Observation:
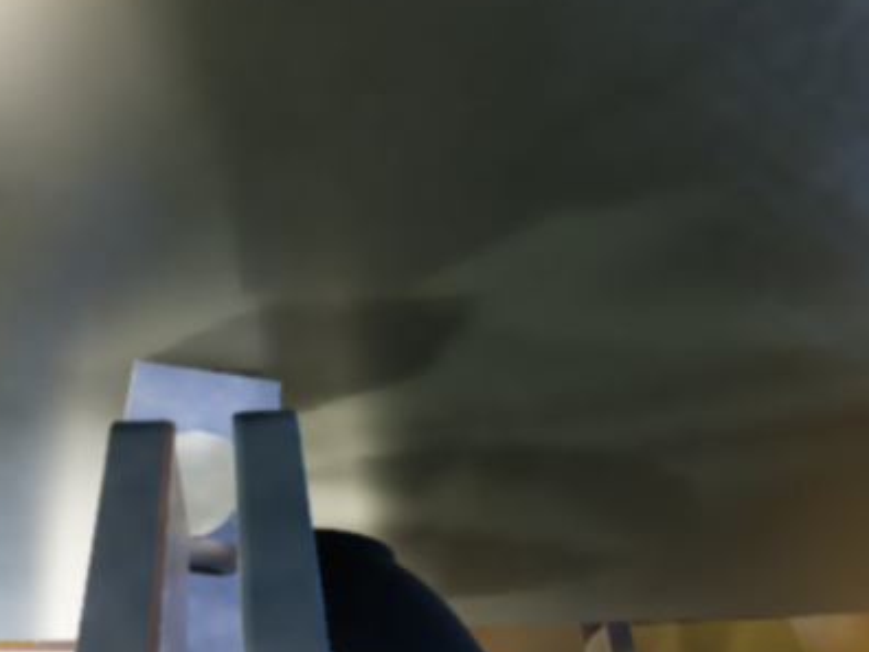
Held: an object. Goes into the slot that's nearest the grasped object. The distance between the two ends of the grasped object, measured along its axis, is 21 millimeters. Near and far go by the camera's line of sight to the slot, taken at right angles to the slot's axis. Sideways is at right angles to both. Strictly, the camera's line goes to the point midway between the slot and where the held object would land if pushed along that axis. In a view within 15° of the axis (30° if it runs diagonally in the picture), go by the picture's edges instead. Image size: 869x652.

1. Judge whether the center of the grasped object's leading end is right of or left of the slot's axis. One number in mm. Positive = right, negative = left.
-1.5
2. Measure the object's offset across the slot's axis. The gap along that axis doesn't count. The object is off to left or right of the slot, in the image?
Left
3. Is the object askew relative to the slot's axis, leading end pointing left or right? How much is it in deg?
Right, 7°
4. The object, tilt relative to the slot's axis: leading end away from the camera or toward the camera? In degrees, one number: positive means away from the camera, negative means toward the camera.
-9
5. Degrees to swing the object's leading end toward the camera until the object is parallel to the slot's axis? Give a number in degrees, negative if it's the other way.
-9
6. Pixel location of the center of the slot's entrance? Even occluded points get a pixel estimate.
[193, 554]
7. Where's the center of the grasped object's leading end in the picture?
[188, 533]
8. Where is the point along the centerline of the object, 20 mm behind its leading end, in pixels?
[198, 437]
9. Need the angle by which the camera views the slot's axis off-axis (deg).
19°
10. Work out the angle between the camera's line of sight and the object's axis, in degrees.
30°
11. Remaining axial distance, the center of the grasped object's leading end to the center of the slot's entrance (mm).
7.7 mm
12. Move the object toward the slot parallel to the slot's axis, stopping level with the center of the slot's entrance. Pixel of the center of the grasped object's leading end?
[181, 552]
